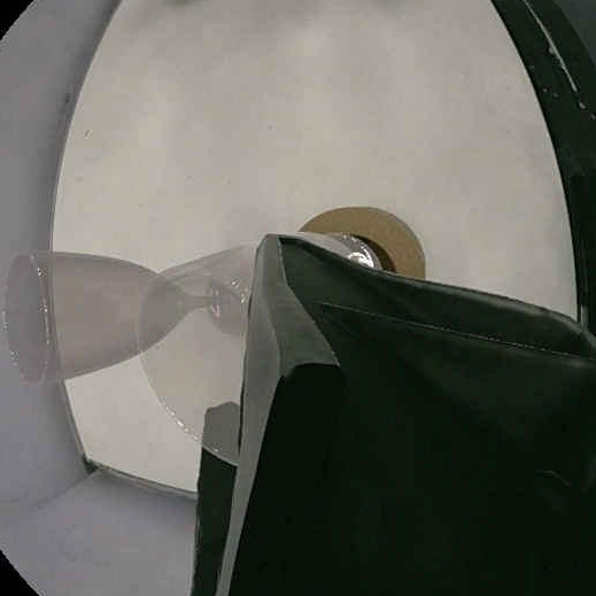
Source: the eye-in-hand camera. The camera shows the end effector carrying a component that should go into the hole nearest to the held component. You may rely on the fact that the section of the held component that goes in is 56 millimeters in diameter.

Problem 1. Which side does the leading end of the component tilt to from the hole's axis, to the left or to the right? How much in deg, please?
right, 1°
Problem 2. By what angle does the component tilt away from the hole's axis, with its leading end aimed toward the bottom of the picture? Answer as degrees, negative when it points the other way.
-1
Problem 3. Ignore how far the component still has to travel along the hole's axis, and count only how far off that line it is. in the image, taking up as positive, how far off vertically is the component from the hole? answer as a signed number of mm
+1.8 mm
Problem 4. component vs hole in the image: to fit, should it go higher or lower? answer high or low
low
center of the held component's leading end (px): (337, 279)
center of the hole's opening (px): (350, 282)
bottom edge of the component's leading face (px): (338, 322)
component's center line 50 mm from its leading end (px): (303, 308)
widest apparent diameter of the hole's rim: 95 px
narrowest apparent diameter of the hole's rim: 88 px
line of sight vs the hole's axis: 21°
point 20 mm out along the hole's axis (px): (340, 291)
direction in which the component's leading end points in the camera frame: [0.27, -0.30, 0.91]
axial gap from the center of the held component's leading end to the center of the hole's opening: 2.6 mm
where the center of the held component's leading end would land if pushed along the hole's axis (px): (339, 278)
